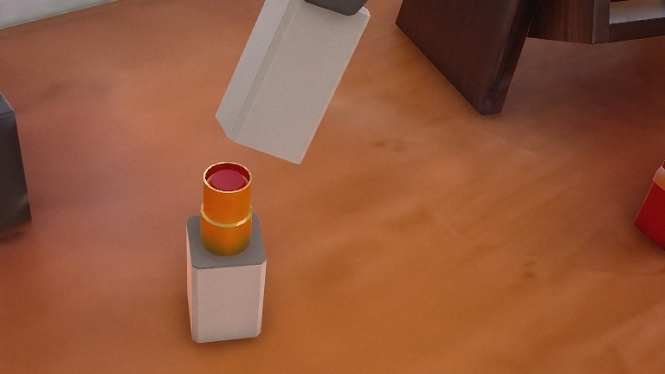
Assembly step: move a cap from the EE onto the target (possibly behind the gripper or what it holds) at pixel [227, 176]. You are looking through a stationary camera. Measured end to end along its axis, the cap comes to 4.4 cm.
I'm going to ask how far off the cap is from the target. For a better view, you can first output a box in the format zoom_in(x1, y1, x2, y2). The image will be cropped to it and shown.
zoom_in(190, 0, 450, 260)
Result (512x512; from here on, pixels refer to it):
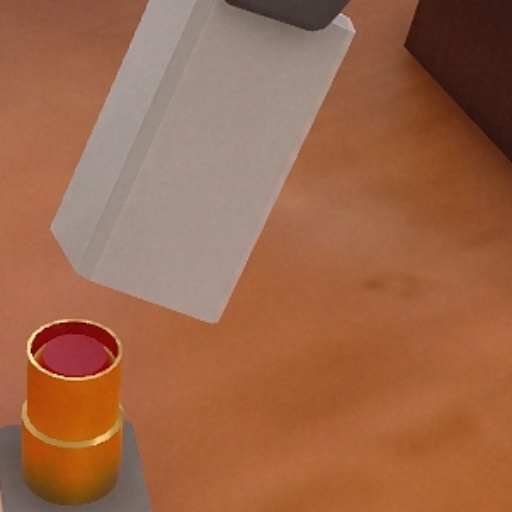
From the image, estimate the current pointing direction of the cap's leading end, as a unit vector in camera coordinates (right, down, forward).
[-0.43, 0.87, 0.24]
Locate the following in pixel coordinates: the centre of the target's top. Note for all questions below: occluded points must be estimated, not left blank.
(74, 348)
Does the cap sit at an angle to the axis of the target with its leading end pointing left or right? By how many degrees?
Left, 21 degrees
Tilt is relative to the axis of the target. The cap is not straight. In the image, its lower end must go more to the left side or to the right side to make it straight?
right
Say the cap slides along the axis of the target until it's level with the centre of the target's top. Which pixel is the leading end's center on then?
(129, 325)
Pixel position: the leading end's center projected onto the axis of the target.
(76, 297)
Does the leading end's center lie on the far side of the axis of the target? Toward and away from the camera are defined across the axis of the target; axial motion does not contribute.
Yes
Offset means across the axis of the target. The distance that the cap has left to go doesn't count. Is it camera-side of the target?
No.
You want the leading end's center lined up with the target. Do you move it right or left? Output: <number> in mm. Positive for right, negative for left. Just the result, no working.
-7.5
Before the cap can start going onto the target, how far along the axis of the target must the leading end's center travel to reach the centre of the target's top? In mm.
9.0 mm
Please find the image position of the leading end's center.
(132, 274)
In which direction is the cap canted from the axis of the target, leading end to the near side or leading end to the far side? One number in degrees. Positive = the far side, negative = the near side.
-23
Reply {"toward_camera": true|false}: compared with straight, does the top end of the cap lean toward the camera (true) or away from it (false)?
{"toward_camera": false}
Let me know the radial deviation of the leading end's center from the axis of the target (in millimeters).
9.4 mm
